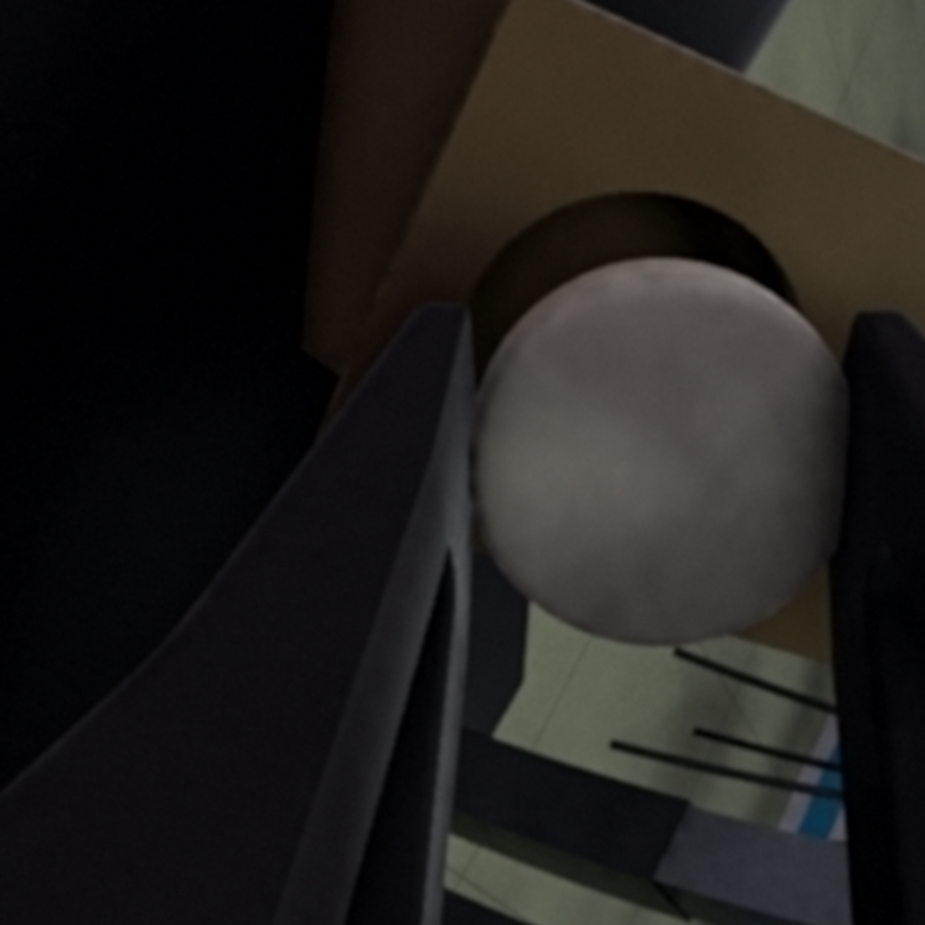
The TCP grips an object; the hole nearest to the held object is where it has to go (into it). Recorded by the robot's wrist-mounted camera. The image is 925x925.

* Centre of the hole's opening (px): (633, 363)
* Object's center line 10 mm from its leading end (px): (666, 469)
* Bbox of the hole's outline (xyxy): [455, 191, 805, 518]
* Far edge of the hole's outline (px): (675, 511)
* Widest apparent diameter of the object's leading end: 354 px
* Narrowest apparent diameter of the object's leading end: 334 px
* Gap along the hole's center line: 5 mm
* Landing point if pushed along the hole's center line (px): (649, 408)
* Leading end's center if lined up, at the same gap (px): (639, 385)

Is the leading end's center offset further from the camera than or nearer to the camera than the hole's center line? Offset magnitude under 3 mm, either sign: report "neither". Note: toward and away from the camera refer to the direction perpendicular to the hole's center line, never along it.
Further

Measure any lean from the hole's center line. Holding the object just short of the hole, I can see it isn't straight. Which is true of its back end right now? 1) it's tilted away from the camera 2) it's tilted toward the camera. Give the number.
2

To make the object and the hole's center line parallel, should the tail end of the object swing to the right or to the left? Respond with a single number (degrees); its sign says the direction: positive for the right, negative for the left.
0

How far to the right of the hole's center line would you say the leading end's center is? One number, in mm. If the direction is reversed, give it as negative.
0

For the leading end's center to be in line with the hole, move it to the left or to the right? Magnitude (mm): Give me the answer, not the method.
0 mm
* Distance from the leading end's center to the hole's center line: 4 mm
